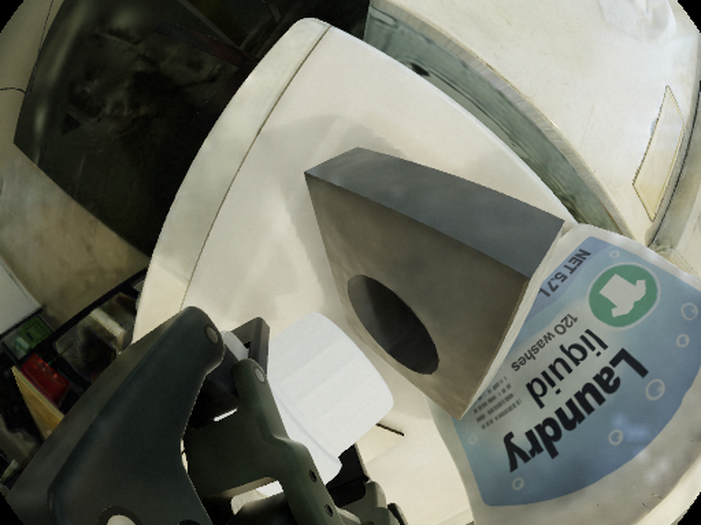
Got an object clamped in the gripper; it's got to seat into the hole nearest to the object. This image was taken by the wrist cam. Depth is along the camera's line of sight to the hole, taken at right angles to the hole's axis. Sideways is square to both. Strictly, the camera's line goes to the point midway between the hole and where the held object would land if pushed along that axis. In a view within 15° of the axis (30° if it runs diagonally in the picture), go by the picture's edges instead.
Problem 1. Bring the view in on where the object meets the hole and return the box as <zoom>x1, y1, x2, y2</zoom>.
<zoom>200, 240, 440, 480</zoom>
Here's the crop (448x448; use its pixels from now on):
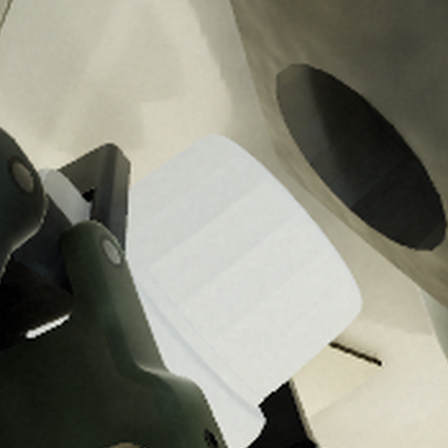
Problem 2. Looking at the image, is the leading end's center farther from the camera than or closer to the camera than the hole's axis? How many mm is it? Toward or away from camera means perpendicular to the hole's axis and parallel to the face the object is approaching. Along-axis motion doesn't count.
5 mm farther
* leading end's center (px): (283, 223)
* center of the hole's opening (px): (353, 162)
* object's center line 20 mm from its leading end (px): (220, 274)
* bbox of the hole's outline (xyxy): [275, 63, 447, 250]
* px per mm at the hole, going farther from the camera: 1.4
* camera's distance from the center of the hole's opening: 13.7 cm
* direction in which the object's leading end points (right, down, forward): [0.75, -0.53, 0.38]
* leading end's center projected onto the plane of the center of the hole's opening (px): (349, 167)
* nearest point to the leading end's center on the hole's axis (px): (286, 220)
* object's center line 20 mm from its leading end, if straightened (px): (220, 274)
